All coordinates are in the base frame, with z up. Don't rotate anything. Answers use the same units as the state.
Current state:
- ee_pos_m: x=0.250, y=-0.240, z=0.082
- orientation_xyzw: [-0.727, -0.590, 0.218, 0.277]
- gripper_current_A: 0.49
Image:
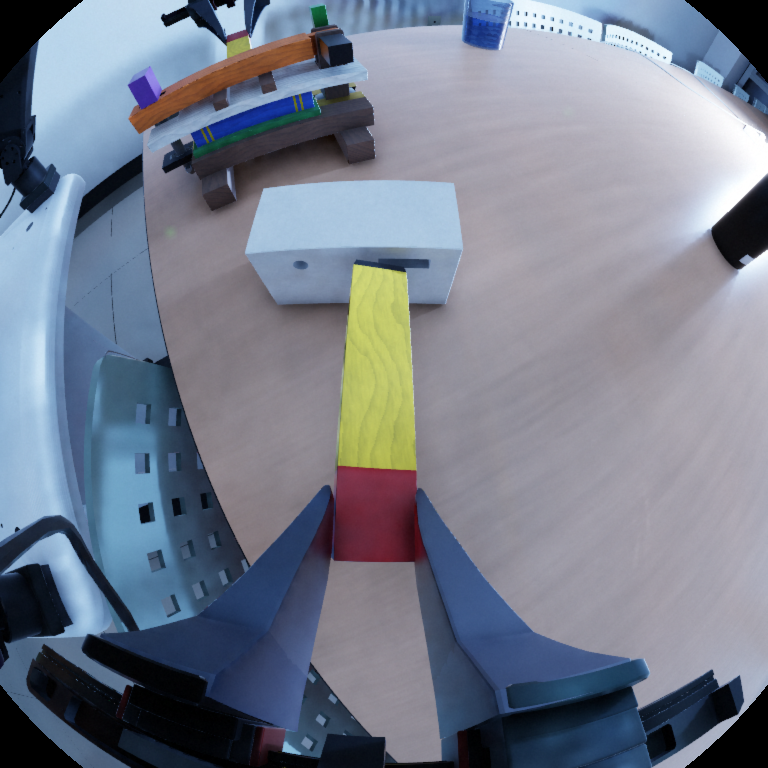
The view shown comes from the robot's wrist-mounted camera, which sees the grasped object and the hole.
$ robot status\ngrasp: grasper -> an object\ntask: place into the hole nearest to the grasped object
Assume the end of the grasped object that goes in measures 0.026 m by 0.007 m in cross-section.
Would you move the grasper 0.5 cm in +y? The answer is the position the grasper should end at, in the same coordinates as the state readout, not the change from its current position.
x=0.250, y=-0.235, z=0.082
